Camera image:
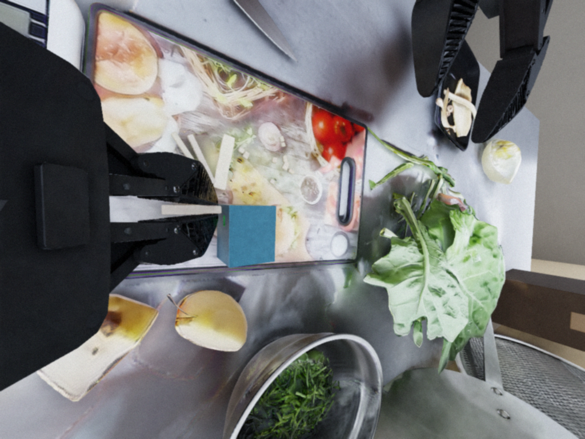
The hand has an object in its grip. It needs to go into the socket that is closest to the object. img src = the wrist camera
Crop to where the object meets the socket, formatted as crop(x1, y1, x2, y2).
crop(150, 160, 250, 260)
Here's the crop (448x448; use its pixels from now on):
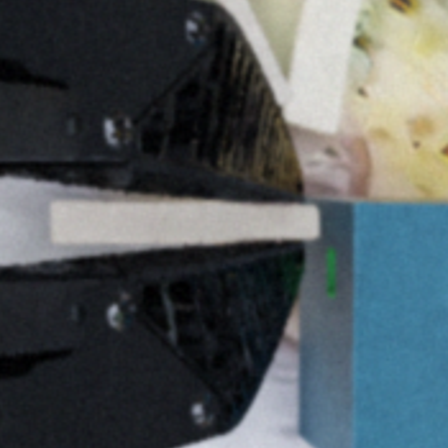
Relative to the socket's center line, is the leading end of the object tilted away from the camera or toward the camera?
toward
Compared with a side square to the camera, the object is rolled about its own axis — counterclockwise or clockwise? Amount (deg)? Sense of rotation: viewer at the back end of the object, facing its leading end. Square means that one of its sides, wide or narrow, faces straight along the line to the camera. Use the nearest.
Can't tell exactly from this view: somewhere between 20.0 deg clockwise and 14.0 deg counterclockwise. I'd look again from closer, or from another side.
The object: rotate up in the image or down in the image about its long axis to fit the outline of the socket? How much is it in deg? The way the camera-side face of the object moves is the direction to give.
Can't tell exactly from this view: somewhere between 13.0 deg up and 21.0 deg down. I'd look again from closer, or from another side.
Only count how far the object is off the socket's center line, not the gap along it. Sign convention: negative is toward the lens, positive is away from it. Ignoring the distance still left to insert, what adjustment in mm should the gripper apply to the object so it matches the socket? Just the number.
-4.3
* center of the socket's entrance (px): (331, 272)
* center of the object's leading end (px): (317, 222)
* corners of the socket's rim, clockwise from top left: (328, 251), (334, 253), (334, 294), (327, 291)
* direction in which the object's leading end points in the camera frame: [0.87, -0.02, 0.50]
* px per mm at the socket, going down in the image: 5.1
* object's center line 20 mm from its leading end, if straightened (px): (210, 222)
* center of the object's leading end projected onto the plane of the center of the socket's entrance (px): (323, 222)
